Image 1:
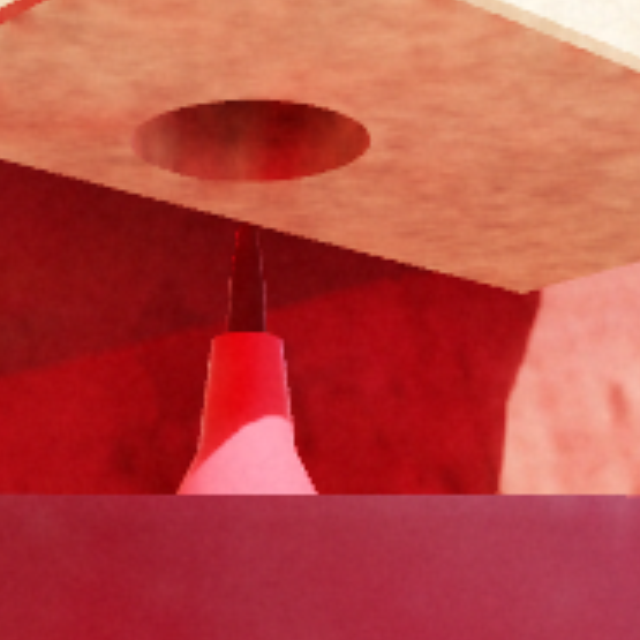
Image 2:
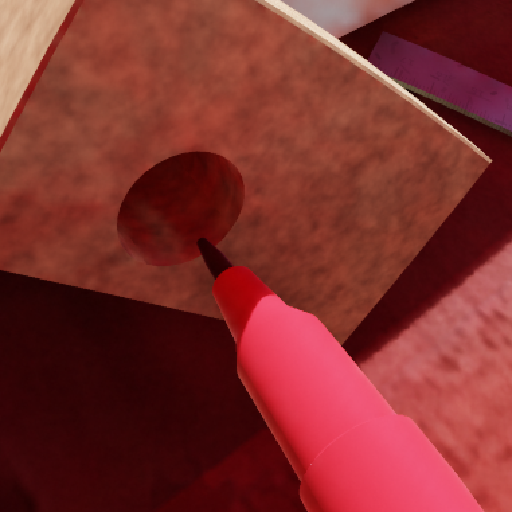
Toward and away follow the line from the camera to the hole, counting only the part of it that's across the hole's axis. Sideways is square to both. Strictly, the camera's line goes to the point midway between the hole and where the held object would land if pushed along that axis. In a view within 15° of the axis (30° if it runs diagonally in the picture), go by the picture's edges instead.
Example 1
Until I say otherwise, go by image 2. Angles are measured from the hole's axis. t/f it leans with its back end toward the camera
true
